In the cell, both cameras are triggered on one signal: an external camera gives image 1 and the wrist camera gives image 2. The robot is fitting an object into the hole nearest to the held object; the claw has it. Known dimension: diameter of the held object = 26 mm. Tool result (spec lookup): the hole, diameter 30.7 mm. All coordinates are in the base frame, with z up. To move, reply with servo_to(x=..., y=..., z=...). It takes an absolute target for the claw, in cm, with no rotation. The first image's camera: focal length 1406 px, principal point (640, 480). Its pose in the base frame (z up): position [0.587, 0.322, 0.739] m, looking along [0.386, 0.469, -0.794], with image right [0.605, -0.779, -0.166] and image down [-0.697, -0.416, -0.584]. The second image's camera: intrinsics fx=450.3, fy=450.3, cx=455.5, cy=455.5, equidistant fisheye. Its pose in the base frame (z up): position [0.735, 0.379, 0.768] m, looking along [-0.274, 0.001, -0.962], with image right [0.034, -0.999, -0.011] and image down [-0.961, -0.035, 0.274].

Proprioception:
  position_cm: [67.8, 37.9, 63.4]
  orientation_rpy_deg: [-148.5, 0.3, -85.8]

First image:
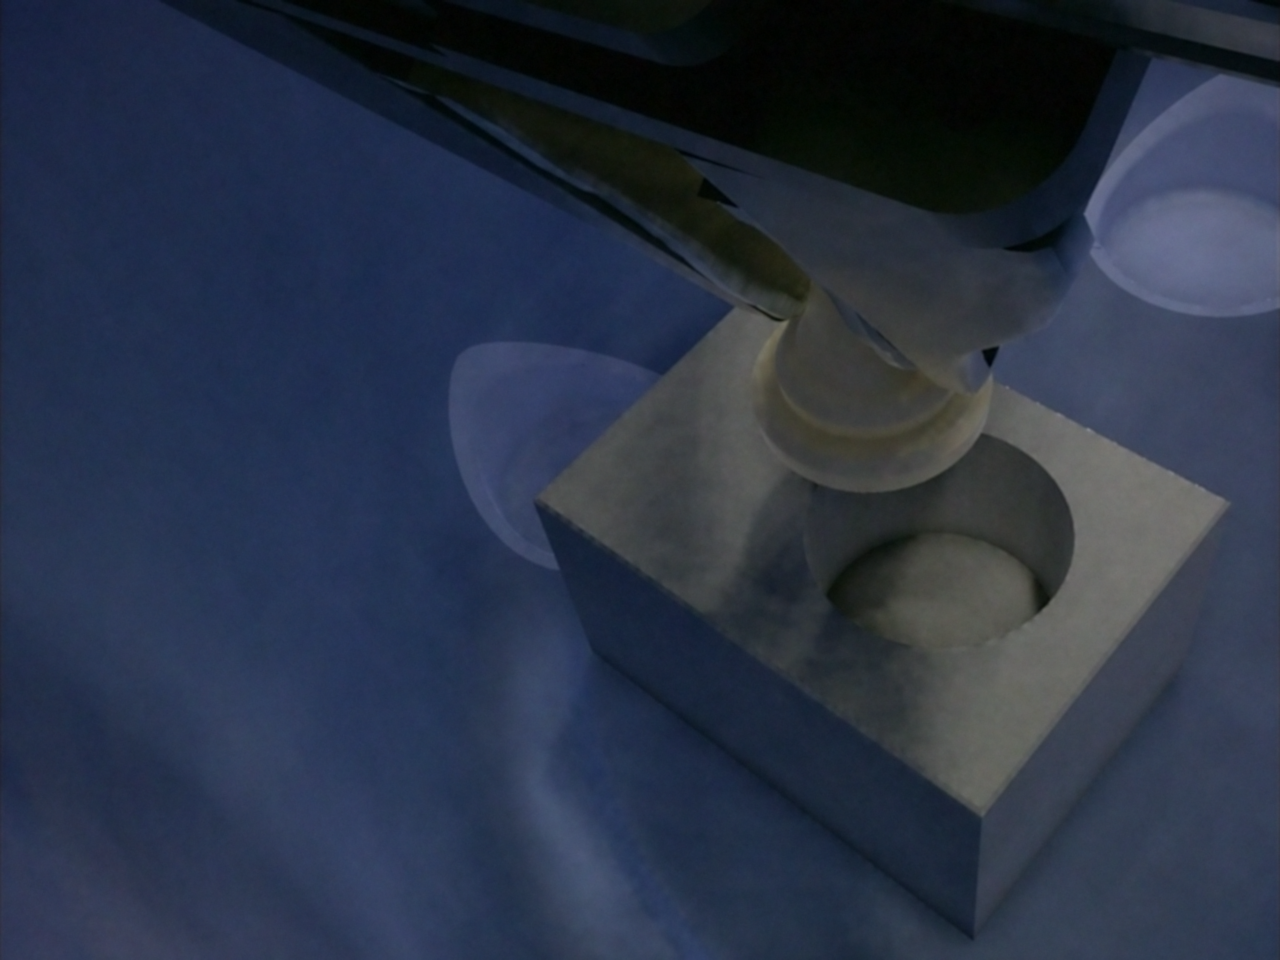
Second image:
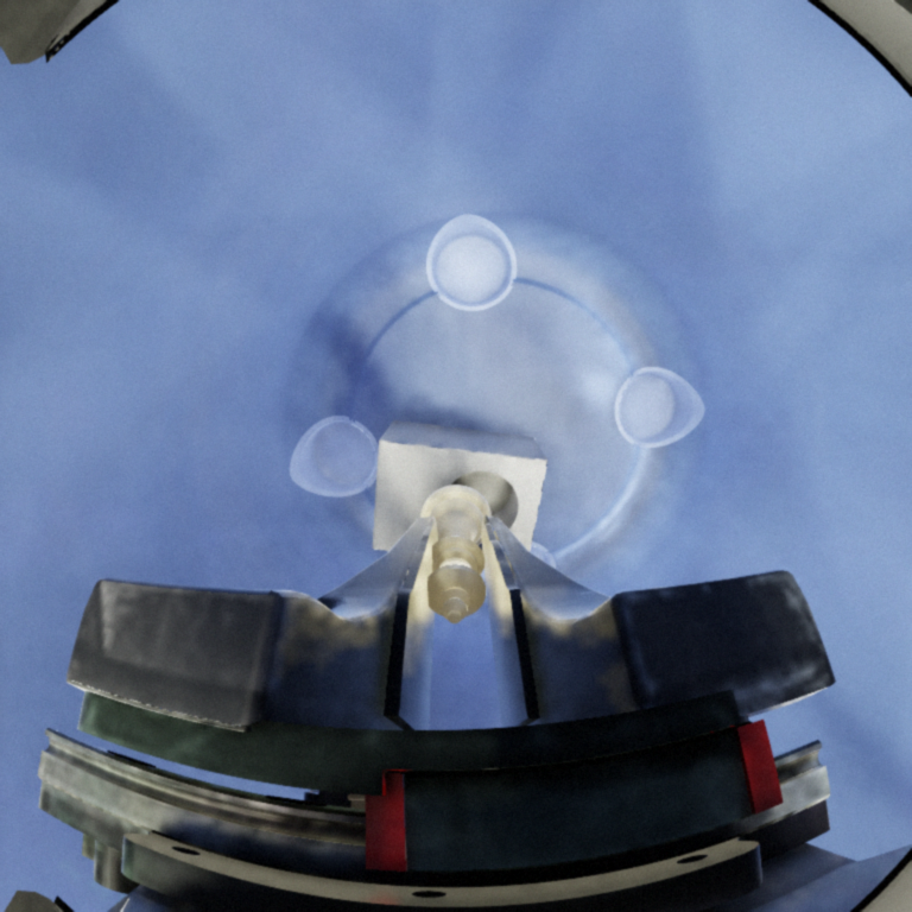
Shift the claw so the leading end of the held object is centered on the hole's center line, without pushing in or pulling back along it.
servo_to(x=67.6, y=36.9, z=63.4)
